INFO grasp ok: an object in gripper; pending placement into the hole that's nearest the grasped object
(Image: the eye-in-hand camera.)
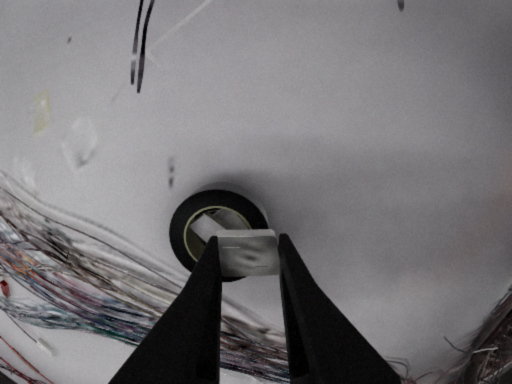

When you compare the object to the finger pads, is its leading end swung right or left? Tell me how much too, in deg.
0°
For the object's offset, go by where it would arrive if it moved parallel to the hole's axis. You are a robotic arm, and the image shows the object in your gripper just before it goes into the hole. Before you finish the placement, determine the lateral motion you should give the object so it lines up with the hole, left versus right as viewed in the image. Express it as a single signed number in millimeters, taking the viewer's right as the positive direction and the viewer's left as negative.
-16.4 mm
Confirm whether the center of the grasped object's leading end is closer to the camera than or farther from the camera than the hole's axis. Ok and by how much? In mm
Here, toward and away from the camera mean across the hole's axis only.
Closer, 7.8 mm
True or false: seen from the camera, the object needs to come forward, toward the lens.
False
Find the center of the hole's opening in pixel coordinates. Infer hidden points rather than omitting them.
(218, 240)
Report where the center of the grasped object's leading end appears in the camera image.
(249, 248)
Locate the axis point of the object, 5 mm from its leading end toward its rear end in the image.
(249, 253)
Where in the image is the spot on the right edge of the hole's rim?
(251, 246)
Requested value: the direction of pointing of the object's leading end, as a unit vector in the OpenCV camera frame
[-0.03, -0.22, 0.97]
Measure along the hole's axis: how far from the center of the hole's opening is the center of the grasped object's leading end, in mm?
19.5 mm
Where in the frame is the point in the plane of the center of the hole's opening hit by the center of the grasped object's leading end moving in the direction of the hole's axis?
(249, 232)
